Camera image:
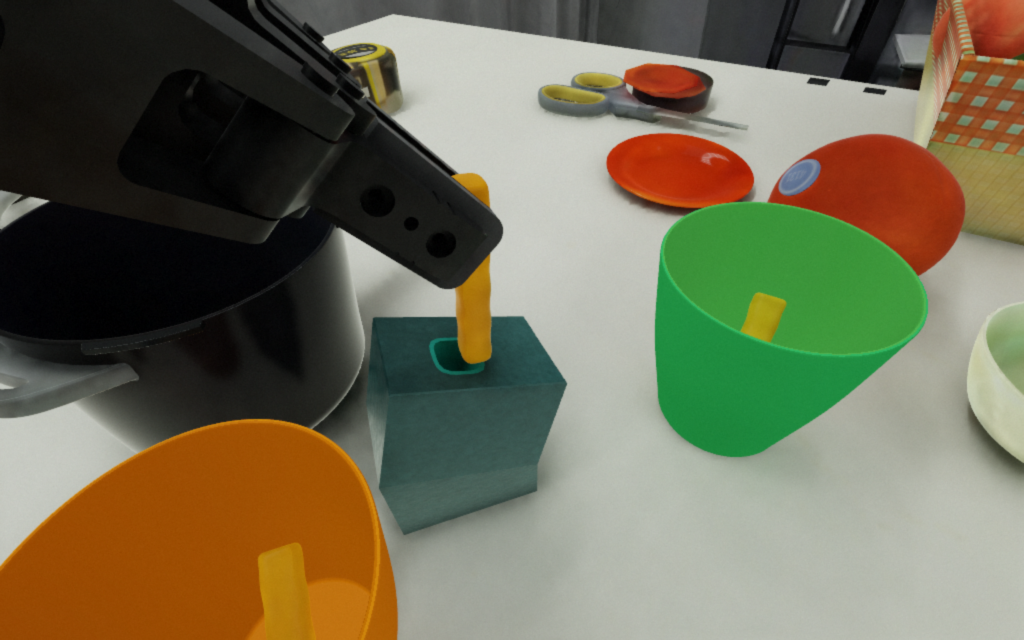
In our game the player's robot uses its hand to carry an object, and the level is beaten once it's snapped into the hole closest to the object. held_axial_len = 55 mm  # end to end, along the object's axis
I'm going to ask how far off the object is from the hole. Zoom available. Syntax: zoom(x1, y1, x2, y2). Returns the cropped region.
zoom(380, 230, 540, 390)
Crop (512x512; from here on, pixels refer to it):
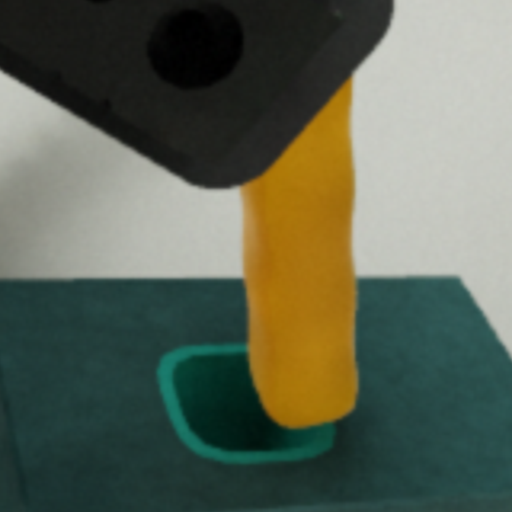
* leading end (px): x=303, y=394
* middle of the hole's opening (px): x=245, y=400
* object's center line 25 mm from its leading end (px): x=295, y=176
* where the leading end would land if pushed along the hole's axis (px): x=299, y=414
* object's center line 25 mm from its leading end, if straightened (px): x=354, y=170
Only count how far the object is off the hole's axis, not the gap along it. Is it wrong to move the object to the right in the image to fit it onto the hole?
Yes
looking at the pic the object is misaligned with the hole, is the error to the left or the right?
to the right
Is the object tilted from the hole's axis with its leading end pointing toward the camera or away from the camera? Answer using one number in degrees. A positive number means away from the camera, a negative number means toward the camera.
5
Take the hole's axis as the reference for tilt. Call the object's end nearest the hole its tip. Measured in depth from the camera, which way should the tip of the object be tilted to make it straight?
Toward the camera
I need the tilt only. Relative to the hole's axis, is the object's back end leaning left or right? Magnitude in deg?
left, 11 deg
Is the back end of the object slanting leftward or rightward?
It slants leftward.
